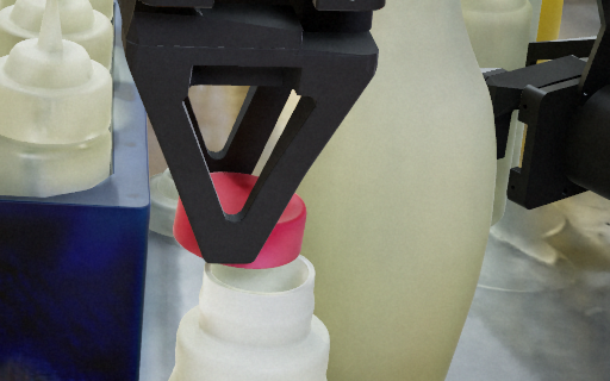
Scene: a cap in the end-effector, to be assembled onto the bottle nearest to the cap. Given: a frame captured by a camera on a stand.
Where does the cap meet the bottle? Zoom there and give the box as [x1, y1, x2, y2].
[140, 120, 380, 360]
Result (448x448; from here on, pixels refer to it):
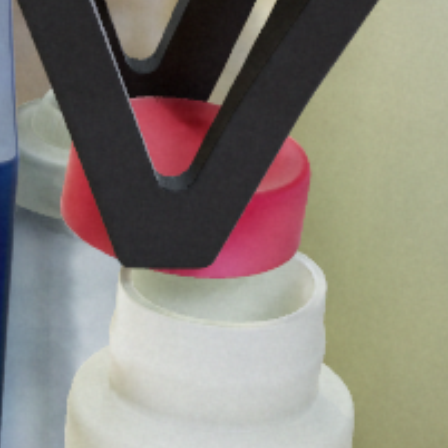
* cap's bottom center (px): (180, 222)
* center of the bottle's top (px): (223, 277)
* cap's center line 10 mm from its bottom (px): (190, 166)
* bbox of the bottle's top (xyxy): [117, 230, 328, 327]
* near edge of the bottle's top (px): (219, 326)
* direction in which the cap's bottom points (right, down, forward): [-0.17, 0.90, 0.40]
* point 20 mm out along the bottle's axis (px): (233, 161)
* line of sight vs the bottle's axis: 63°
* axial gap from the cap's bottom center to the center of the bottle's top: 3.5 mm
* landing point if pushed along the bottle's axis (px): (178, 242)
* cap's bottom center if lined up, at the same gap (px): (224, 257)
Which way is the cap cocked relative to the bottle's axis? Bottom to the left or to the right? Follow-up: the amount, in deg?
left, 5°
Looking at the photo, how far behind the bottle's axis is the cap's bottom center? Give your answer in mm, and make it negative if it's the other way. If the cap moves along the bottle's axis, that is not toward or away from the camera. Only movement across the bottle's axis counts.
10.8
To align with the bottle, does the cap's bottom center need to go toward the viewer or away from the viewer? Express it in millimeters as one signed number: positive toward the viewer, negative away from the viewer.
10.8
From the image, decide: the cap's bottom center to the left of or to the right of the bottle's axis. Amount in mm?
left, 7.4 mm
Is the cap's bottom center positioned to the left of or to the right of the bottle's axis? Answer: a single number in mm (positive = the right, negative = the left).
-7.4
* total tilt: 5°
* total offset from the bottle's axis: 13.1 mm
